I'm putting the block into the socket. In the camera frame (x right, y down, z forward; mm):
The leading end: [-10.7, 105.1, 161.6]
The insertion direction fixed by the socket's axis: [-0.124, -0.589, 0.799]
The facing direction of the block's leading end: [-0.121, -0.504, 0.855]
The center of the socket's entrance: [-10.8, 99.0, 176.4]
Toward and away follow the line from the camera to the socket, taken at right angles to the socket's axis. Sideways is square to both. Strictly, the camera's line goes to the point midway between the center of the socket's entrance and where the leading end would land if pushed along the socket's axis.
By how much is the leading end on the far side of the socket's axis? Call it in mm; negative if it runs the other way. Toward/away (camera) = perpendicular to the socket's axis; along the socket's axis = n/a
-3.8
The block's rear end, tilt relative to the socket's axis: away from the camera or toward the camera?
Toward
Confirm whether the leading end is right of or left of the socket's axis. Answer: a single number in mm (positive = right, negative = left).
-1.9
